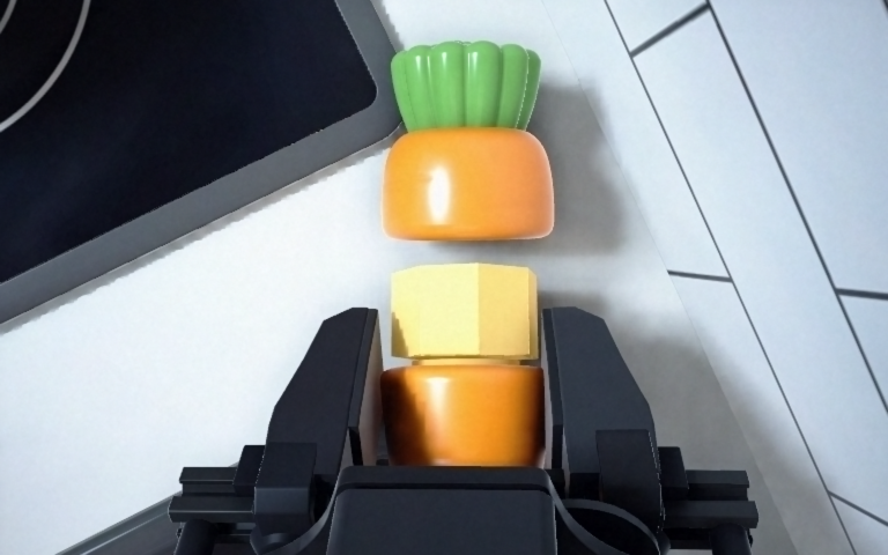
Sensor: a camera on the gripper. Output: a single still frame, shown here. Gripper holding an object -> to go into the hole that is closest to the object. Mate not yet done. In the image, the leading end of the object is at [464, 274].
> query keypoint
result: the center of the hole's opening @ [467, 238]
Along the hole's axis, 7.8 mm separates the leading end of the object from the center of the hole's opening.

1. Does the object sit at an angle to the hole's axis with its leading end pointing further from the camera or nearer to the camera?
Further

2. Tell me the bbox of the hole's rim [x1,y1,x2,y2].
[396, 236, 539, 240]

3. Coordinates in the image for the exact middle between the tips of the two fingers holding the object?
[465, 362]

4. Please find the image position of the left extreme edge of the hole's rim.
[395, 239]

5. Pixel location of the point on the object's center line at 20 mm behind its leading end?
[465, 368]

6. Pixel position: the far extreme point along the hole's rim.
[467, 236]

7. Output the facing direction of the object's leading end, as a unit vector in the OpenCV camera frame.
[0.00, -0.99, 0.14]

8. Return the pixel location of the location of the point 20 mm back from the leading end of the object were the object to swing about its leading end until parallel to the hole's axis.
[466, 366]

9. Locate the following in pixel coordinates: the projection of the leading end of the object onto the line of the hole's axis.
[468, 274]

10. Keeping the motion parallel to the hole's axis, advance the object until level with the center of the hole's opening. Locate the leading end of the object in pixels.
[464, 238]

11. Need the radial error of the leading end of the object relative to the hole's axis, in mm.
0.7
